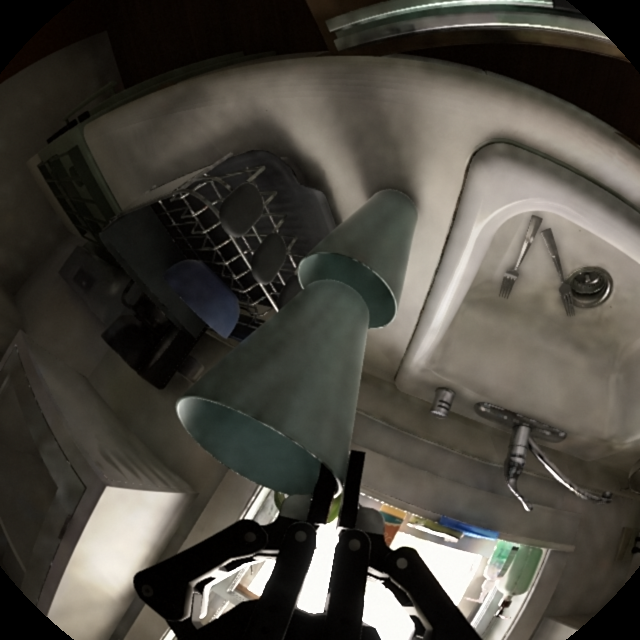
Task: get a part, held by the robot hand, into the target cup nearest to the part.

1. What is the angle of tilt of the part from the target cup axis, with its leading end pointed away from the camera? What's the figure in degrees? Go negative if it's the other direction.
22
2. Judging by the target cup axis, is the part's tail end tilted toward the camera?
yes
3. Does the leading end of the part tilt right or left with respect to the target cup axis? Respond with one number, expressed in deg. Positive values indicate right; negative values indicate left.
-1
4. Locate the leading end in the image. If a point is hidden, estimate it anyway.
(333, 310)
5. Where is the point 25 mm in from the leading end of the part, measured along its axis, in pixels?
(322, 330)
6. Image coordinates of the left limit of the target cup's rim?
(299, 267)
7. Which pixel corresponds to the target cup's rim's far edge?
(331, 316)
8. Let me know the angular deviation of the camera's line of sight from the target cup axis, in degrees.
56°
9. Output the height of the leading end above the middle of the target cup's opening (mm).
19.3 mm
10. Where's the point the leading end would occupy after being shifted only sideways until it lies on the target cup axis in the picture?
(334, 312)
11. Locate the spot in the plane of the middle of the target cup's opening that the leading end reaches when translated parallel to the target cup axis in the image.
(344, 293)
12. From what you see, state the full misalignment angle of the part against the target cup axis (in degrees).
22°
